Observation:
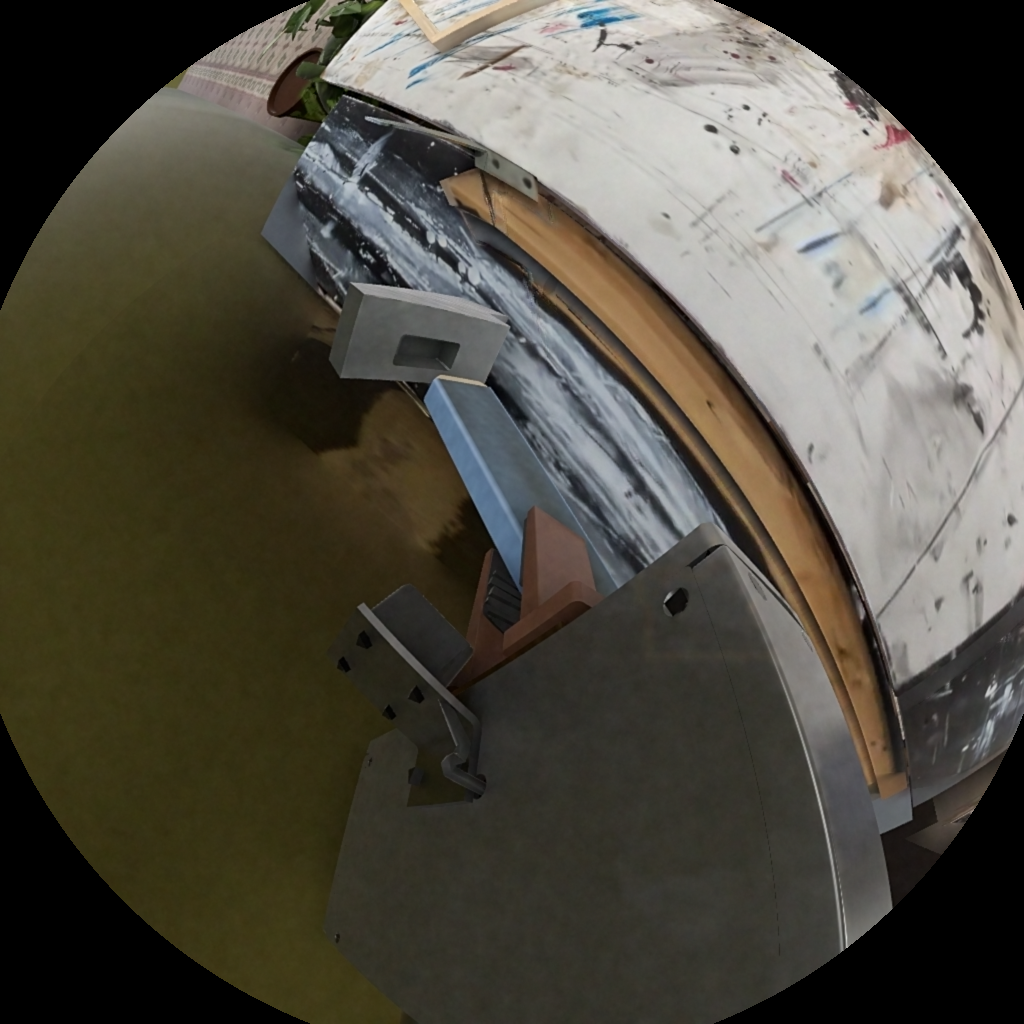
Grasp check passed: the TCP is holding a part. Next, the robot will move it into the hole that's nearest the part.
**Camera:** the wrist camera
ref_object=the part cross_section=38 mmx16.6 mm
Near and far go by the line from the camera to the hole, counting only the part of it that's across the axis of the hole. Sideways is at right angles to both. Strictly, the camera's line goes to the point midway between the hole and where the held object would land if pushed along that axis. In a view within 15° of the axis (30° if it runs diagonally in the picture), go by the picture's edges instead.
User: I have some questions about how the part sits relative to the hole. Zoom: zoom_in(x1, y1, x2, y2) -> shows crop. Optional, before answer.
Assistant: zoom_in(380, 340, 640, 600)
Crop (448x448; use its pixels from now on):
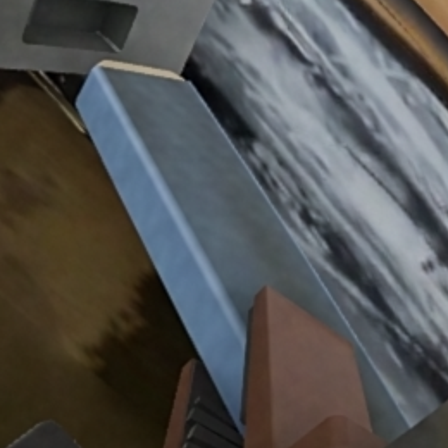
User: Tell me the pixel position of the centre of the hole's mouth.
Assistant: (82, 23)
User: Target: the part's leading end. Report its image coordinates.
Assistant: (129, 84)
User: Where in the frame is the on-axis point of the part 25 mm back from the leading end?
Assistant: (158, 133)
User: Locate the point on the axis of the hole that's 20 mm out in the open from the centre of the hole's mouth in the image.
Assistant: (110, 49)
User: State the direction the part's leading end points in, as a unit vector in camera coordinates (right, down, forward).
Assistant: [-0.44, -0.79, 0.43]
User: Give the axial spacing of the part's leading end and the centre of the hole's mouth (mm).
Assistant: 20 mm
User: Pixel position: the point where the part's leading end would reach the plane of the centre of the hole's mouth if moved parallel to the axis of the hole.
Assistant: (101, 57)
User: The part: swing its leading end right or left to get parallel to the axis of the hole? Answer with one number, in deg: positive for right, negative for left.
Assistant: -11
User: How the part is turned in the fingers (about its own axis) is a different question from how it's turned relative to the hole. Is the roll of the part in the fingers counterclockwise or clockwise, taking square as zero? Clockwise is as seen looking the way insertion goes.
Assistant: Counterclockwise
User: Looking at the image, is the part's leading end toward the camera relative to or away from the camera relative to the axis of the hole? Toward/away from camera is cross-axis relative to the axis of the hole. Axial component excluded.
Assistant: Away
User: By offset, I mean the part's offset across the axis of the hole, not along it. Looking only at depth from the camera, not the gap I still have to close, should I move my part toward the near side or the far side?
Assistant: Toward the near side.
